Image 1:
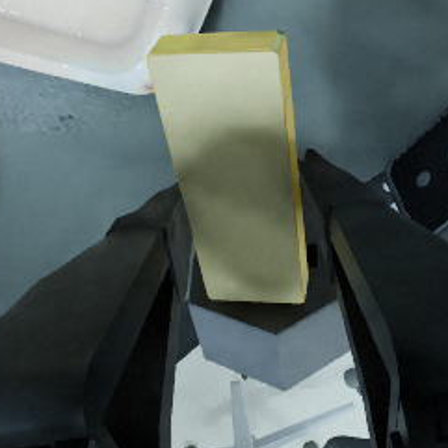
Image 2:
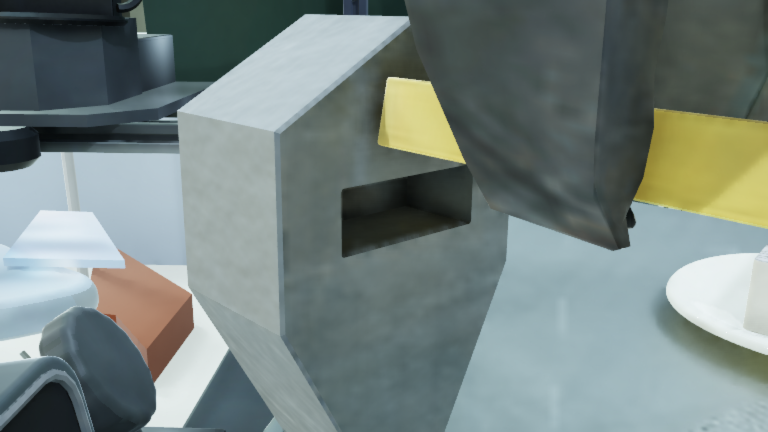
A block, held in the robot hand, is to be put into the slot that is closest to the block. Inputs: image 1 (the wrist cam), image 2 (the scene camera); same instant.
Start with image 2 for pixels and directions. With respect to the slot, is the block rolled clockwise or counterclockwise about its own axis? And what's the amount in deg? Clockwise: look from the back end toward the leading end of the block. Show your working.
Across its leading end, its midline runs from [438, 150] to [448, 88]
Matched to the slot, that would run from [442, 150] to [444, 87]
So it's rolled about 11° clockwise
So: 11° clockwise
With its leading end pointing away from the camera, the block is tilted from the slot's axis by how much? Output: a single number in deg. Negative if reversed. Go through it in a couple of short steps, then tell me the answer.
Leading end at [443, 119]
30 mm back along its center line: [611, 147]
If it were straight, that would be at [611, 145]
The difference has a component of 0.2 px away from the camera
At about 3.97 px/mm, that's 0.2 / 3.97 = 0.1 mm
Its back end leans asin(0.1 / 30) = 0° that way
So: 0
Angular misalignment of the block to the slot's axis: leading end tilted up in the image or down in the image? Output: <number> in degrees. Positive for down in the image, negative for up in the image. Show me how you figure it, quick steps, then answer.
Leading end at [443, 119]
30 mm back along its center line: [611, 147]
If it were straight, that would be at [611, 145]
The difference has a component of 2.0 px down in the image
At about 7.71 px/mm, that's 2.0 / 7.71 = 0.3 mm
Its back end leans asin(0.3 / 30) = 1° that way, so its leading end points up in the image
So: -1
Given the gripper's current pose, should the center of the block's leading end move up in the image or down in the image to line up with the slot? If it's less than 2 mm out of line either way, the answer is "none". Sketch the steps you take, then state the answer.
Leading end at [443, 119], slot at [411, 207]
Gap along the axis ≈ 2.5 mm
Pushed straight in, it lands at [432, 117]
Its miss has a component of 92.2 px up in the image
Scale that way ≈ 6.2 px/mm
Offset = 92.2 / 6.2 = 14.9 mm
So: Down
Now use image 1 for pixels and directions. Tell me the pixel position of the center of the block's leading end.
[258, 289]
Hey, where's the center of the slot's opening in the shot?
[272, 259]
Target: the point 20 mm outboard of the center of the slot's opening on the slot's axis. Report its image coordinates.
[265, 212]
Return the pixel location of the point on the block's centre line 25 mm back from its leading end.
[247, 226]
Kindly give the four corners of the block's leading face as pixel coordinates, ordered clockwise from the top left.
[215, 275], [308, 278], [305, 304], [208, 300]
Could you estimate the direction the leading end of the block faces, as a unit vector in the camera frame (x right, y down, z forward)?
[0.10, 0.77, 0.63]
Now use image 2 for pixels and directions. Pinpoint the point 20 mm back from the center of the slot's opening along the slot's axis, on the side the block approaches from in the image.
[509, 234]
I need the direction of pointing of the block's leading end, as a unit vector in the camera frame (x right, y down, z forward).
[-0.68, -0.21, 0.71]
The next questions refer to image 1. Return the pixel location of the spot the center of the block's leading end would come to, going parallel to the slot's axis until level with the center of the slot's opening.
[259, 294]
